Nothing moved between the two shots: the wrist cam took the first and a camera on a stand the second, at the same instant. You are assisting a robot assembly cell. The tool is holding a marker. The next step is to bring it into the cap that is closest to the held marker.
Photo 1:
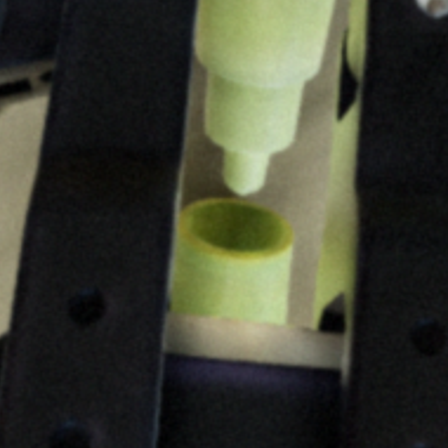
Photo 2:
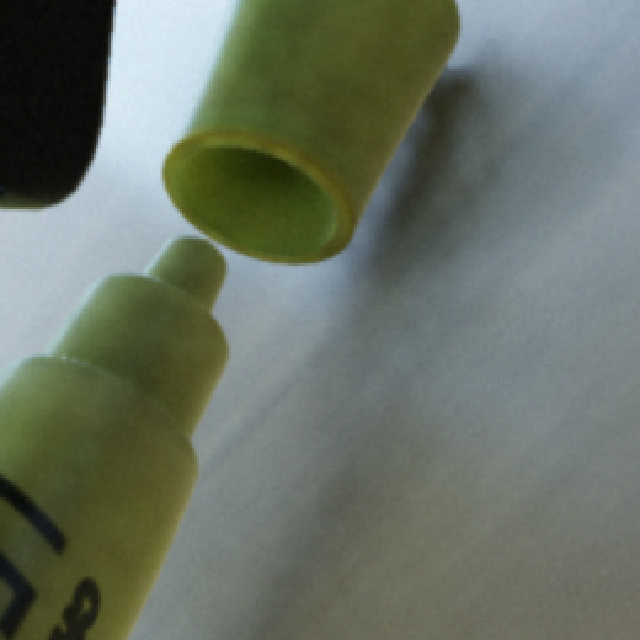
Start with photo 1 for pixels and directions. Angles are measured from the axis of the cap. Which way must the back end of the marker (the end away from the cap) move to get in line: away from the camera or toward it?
Away from the camera
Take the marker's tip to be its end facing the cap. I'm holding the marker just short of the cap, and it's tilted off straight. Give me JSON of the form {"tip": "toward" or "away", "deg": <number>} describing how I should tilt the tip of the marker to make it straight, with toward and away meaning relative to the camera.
{"tip": "toward", "deg": 4.4}
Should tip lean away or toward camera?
toward
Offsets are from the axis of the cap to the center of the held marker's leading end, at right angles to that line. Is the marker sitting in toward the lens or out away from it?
in
